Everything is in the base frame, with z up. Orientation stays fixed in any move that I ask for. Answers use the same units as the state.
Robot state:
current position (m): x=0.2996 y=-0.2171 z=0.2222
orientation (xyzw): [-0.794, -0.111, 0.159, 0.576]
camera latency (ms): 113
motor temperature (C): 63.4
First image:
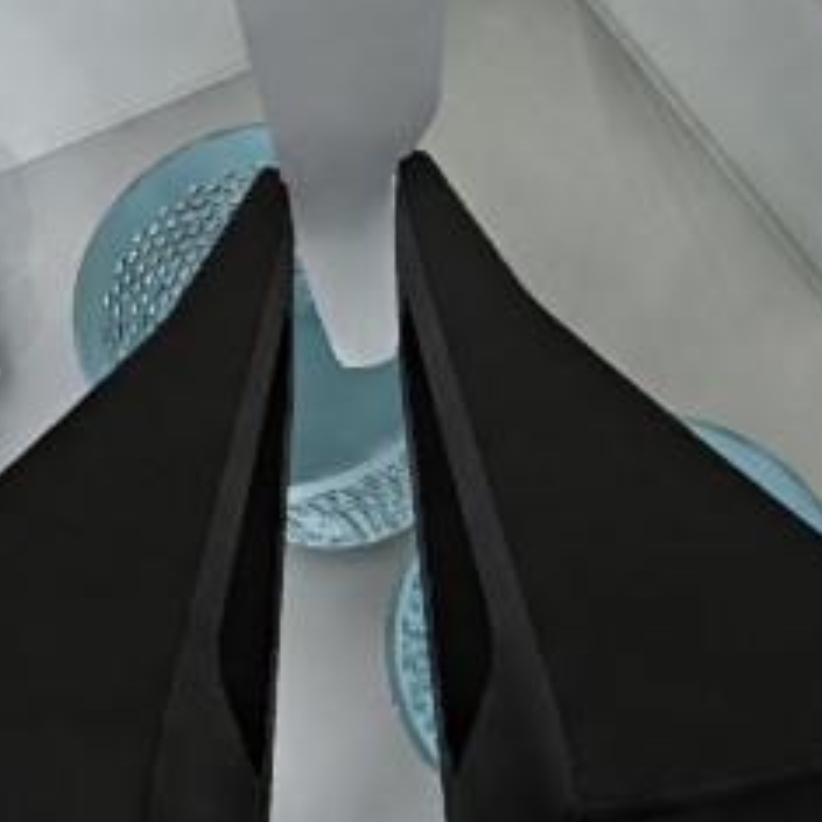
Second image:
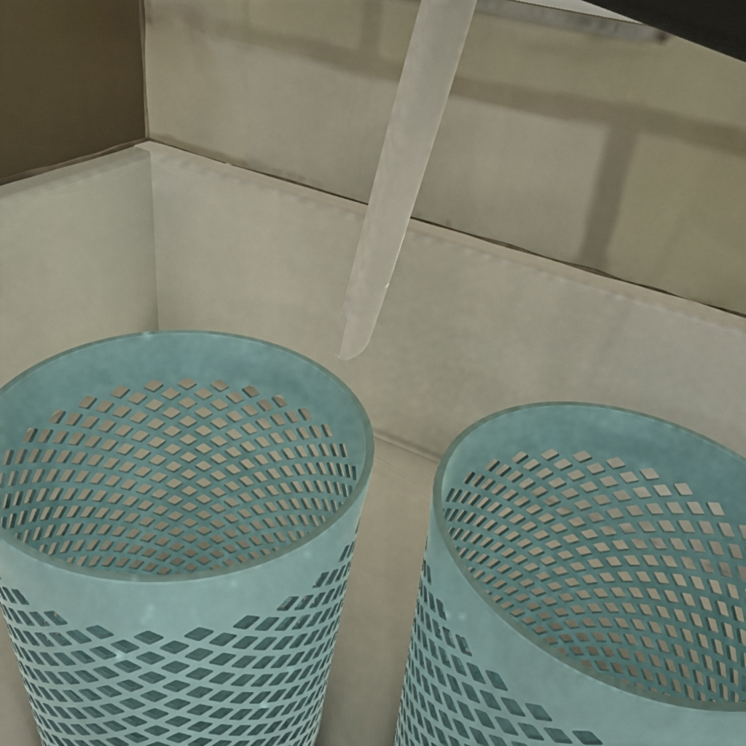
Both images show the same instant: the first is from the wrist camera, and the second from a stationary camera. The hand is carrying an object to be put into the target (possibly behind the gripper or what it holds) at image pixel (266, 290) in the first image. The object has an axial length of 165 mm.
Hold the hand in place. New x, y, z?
x=0.2996 y=-0.2171 z=0.2222
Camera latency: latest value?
113 ms
